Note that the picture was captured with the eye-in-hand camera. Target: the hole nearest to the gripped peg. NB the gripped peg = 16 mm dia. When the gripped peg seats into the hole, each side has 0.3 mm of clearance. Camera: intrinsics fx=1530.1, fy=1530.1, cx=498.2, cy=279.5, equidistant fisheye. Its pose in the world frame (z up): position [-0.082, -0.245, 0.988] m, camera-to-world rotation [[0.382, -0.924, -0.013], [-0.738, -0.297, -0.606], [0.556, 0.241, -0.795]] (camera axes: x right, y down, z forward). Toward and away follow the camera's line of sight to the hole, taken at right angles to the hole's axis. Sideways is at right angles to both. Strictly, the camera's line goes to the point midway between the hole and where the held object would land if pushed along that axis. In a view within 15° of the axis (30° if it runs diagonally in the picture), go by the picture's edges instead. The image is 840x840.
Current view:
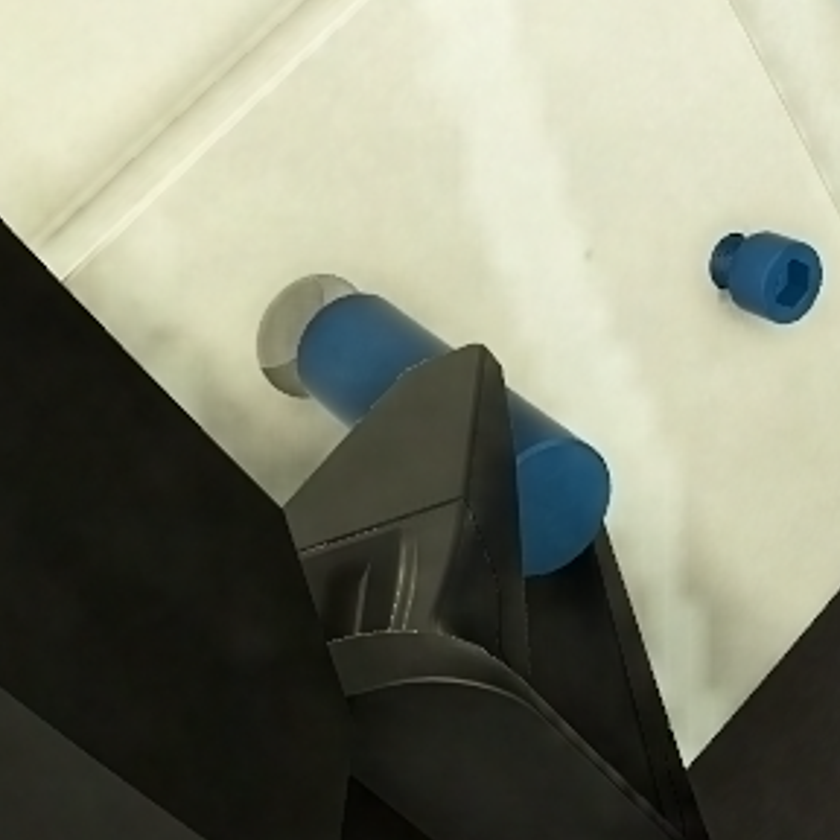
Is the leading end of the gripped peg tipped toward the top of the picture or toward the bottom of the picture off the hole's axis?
Up
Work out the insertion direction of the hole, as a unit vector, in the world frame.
[0.00, 0.00, -1.00]
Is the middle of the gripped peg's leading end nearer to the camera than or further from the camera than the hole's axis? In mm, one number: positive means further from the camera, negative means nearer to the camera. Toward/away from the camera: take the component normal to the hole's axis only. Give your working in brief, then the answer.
Leading end at [351, 350], hole at [315, 337]
Gap along the axis ≈ 4.5 mm
Pushed straight in, it lands at [335, 341]
Its miss has a component of 18.9 px further from the camera
Scale that way ≈ 6.39 px/mm
Offset = 18.9 / 6.39 = 3.0 mm
Final answer: 3.0
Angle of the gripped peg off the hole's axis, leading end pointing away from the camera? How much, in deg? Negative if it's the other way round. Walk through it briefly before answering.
If it were straight, the gripped peg would be seen about 34° from end-on
It's seen about 33° from end-on
Its back end leans 34 - 33 = 1° nearer to the camera, so its leading end points further from the camera
Final answer: 1
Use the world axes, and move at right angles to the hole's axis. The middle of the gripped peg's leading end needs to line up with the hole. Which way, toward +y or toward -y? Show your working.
Move toward the bottom of the picture ≈ 0.9 mm, along [-0.99, 0.17, 0.00]
Move further from the camera ≈ -3.0 mm, along [-0.17, -0.99, 0.00]
y: 0.9 × 0.17 + -3.0 × -0.99 = 3.1 mm
Final answer: +y
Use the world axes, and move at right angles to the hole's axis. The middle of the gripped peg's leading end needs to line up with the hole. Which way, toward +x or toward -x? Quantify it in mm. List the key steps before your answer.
Move toward the bottom of the picture ≈ 0.9 mm, along [-0.99, 0.17, 0.00]
Move further from the camera ≈ -3.0 mm, along [-0.17, -0.99, 0.00]
x: 0.9 × -0.99 + -3.0 × -0.17 = -0.4 mm
Final answer: -x, 0.4 mm
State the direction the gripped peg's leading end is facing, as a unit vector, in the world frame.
[0.08, -0.03, -1.00]
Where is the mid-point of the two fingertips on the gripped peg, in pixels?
[483, 411]
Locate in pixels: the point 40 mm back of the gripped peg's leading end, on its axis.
[506, 475]
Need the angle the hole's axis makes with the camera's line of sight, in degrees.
32°
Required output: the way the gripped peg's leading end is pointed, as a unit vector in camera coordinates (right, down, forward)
[-0.50, -0.30, 0.81]
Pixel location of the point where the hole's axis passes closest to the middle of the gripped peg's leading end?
[331, 346]
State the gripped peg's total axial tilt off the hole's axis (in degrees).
5°
